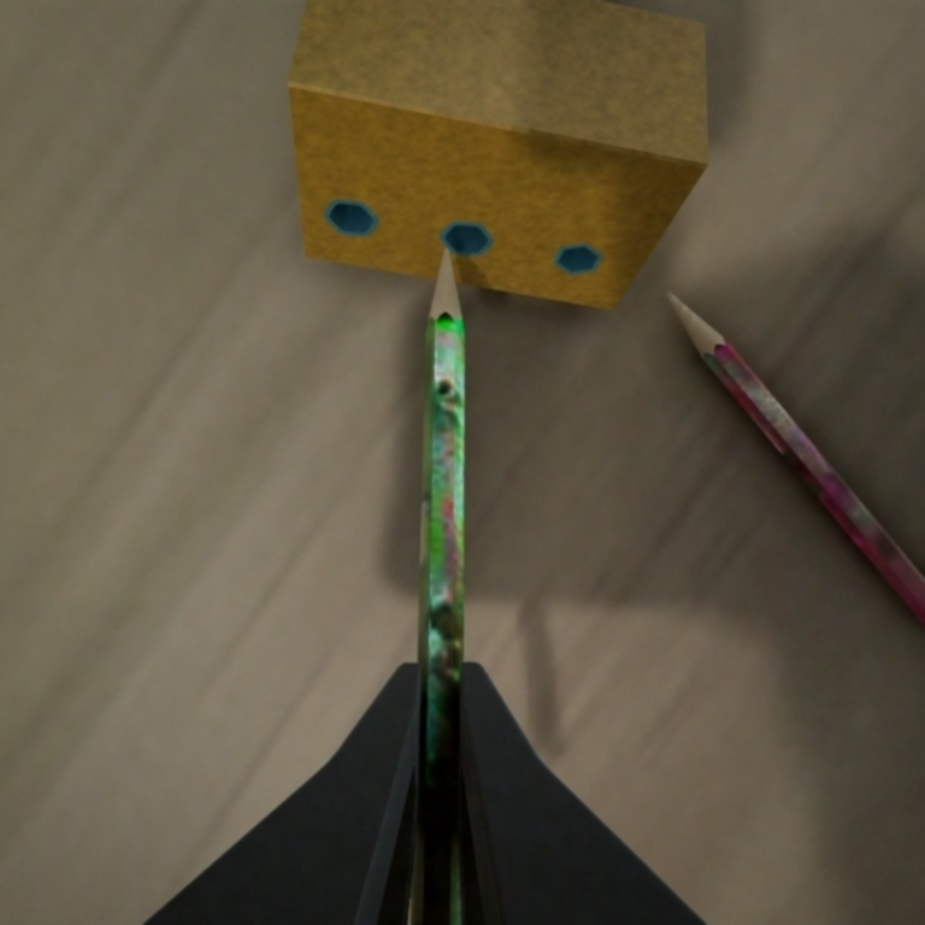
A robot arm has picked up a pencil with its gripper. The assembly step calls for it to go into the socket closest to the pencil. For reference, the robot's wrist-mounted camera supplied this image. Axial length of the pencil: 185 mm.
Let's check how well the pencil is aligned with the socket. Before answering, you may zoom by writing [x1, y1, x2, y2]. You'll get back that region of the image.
[320, 150, 590, 420]
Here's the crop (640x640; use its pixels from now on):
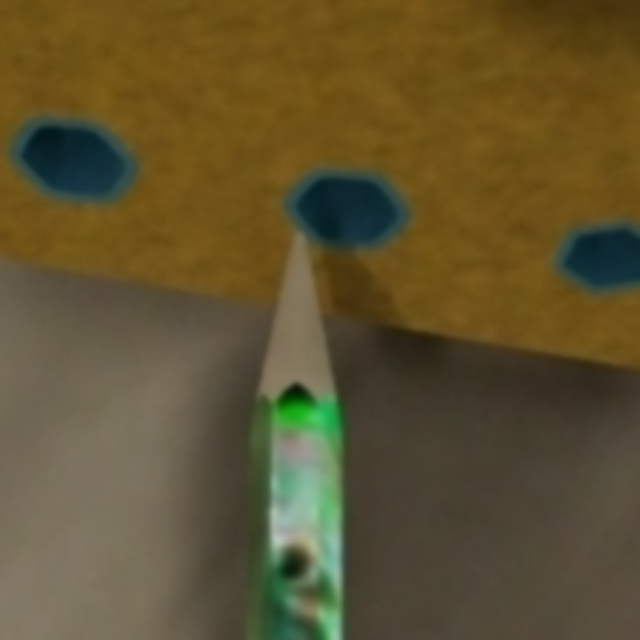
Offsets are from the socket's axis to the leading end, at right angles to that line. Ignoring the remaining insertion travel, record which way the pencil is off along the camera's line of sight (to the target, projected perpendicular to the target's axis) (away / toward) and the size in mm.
Toward, 4.0 mm
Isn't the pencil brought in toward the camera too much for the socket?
Yes
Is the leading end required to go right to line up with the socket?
yes
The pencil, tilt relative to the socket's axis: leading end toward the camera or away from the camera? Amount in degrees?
away, 3 degrees
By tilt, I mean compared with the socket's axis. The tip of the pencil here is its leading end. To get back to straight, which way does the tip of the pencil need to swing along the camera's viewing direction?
Toward the camera
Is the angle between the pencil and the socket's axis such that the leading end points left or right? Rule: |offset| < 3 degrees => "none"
left
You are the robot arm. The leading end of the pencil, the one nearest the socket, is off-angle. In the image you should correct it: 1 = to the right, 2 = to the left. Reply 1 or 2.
1
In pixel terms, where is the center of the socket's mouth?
x=347, y=210
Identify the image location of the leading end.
x=299, y=235
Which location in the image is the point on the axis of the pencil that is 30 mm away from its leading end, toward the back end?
x=295, y=531
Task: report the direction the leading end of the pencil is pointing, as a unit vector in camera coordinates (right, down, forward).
[0.00, -0.92, 0.39]
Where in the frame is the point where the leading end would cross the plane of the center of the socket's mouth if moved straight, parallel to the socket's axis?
x=307, y=176
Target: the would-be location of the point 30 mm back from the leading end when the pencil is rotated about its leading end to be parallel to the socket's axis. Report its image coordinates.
x=260, y=536
